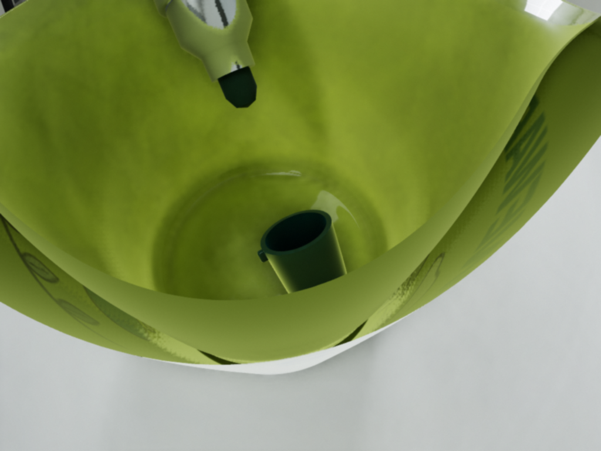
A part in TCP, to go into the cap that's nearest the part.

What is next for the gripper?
It's lined up and straight, so push it straight in.

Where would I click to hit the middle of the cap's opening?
[295, 230]

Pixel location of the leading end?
[247, 107]

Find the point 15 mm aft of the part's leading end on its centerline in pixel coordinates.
[219, 38]

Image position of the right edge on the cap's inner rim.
[325, 217]

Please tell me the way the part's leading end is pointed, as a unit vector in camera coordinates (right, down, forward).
[0.33, 0.81, 0.48]

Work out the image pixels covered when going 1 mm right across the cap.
4.3

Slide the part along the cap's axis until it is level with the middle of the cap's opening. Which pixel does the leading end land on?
[300, 232]

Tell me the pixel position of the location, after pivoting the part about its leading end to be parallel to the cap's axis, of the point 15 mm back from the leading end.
[219, 38]
